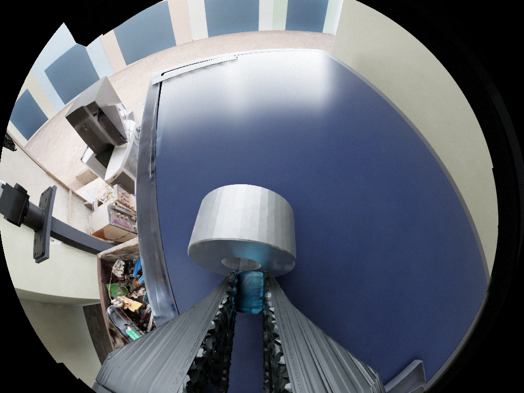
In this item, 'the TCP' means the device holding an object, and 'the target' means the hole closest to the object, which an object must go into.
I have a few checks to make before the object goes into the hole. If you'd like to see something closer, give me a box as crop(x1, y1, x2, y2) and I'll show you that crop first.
crop(200, 200, 300, 300)
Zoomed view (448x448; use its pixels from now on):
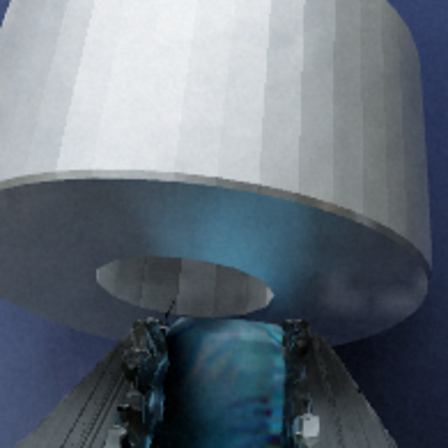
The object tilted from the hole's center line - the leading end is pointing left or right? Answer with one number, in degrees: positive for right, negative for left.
-1
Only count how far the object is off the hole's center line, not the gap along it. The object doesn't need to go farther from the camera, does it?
No, it doesn't.
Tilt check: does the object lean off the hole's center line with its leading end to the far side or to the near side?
Near side
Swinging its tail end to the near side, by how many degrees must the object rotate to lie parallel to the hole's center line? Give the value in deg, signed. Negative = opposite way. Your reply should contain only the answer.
11
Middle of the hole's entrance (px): [184, 289]
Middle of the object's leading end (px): [230, 324]
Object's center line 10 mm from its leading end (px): [224, 406]
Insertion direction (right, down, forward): [0.05, -0.75, 0.66]
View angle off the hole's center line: 71°
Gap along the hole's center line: 2.8 mm
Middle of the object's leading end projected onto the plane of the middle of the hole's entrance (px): [232, 303]
